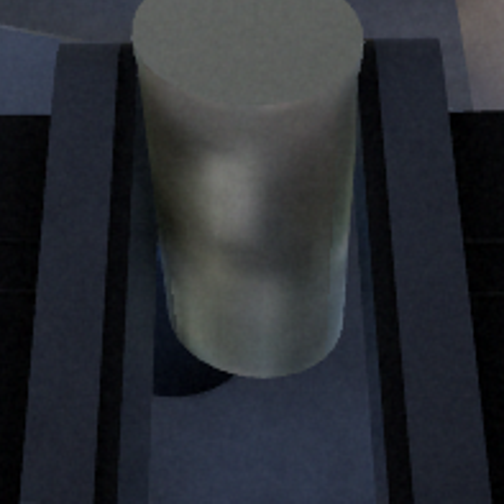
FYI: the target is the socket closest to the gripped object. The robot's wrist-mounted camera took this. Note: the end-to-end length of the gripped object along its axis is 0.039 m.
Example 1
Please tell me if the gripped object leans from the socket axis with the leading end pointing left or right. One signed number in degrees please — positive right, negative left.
-1

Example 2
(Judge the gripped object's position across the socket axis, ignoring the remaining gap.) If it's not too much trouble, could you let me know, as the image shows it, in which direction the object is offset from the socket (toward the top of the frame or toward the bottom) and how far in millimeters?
Toward the bottom of the frame, 2.8 mm

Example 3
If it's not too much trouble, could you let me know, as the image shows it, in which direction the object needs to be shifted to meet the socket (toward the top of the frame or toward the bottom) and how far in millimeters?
Toward the top of the frame, 2.8 mm

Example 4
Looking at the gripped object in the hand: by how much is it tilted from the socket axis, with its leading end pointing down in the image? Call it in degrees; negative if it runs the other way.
28

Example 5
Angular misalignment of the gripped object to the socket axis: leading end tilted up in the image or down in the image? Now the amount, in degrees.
28 degrees down

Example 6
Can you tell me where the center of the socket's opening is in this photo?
(167, 315)

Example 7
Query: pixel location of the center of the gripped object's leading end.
(254, 314)

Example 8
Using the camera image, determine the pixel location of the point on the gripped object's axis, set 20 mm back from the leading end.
(251, 181)

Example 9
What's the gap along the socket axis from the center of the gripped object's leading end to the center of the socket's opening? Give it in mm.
Hard to tell from nearly end-on: about 29 to 51 mm. A side view would help.

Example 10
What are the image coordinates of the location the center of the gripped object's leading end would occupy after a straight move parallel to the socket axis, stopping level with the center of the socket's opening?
(257, 340)

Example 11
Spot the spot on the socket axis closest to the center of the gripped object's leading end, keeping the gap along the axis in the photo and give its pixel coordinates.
(146, 283)
